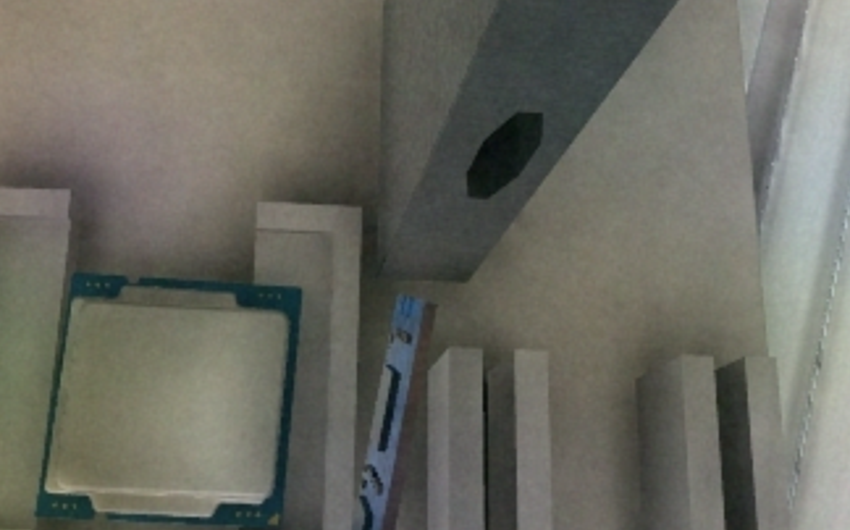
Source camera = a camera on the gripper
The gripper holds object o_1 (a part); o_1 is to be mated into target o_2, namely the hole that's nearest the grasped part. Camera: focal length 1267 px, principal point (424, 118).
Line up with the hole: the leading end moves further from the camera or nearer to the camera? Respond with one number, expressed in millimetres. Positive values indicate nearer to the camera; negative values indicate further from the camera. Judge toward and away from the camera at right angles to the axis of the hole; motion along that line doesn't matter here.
-8.9

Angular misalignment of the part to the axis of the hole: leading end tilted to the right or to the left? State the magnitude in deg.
Right, 11°

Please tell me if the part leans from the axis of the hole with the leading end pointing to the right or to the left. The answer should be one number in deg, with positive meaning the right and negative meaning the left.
11

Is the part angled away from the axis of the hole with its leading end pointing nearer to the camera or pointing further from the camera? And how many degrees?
Nearer, 12°
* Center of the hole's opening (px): (501, 159)
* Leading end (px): (415, 298)
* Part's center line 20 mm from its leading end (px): (381, 479)
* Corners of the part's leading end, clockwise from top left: (397, 294), (407, 296), (437, 304), (424, 301)
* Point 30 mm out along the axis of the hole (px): (504, 405)
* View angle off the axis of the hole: 71°
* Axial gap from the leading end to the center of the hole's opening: 19.5 mm
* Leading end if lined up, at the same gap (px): (503, 315)
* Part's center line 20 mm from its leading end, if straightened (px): (412, 483)
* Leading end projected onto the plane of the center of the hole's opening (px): (417, 135)
